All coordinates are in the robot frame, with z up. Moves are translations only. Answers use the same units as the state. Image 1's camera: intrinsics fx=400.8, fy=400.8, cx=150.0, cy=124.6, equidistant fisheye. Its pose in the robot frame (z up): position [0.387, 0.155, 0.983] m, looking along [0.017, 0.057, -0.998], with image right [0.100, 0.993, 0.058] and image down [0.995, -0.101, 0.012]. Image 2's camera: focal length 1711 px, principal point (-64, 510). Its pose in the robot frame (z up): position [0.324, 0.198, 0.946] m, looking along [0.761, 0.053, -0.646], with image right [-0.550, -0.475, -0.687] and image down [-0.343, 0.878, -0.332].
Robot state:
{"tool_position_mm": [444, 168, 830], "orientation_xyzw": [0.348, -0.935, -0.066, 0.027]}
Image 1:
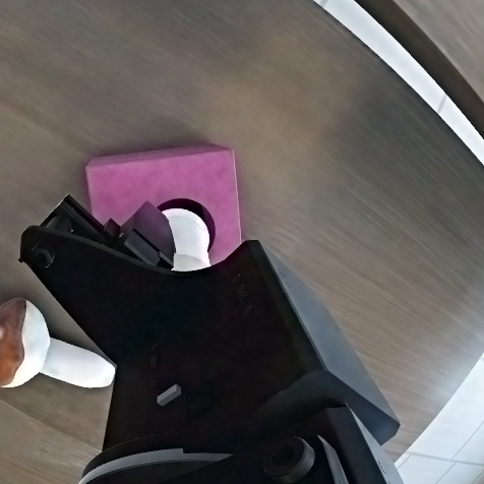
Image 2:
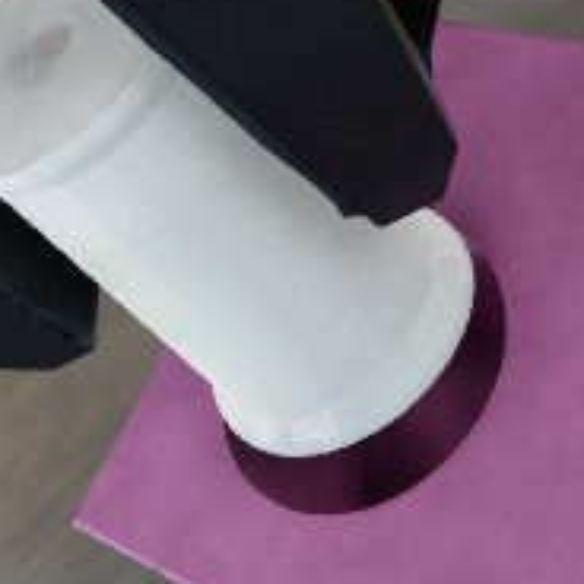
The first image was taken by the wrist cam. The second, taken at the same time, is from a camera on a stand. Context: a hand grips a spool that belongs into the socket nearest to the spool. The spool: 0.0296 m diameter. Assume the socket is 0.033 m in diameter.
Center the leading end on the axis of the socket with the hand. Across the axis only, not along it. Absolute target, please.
[442, 170, 830]
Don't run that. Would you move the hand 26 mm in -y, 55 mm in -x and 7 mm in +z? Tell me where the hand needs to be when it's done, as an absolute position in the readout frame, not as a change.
[389, 142, 837]
